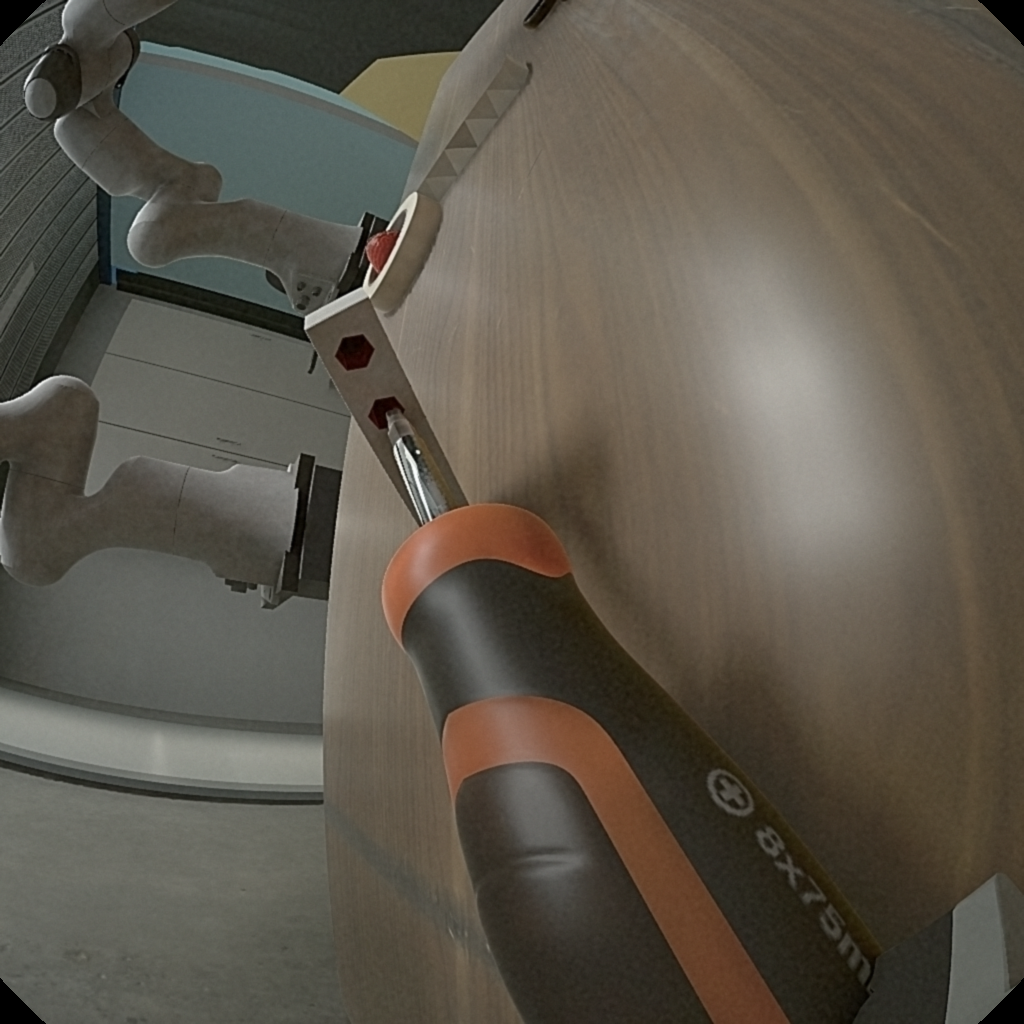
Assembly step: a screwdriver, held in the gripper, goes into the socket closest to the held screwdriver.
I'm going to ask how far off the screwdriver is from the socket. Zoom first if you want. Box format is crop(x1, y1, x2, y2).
crop(340, 370, 440, 470)
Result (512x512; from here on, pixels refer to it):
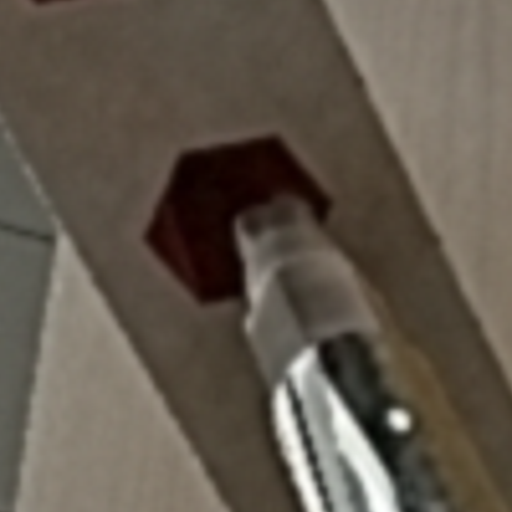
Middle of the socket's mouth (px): [238, 220]
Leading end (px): [267, 215]
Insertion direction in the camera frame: [-0.38, -0.55, 0.74]
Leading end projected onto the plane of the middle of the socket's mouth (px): [263, 204]
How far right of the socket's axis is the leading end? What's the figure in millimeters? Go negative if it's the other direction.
+2
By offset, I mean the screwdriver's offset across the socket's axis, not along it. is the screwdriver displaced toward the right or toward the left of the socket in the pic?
toward the right
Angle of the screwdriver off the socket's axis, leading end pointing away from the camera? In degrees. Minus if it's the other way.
-0.7
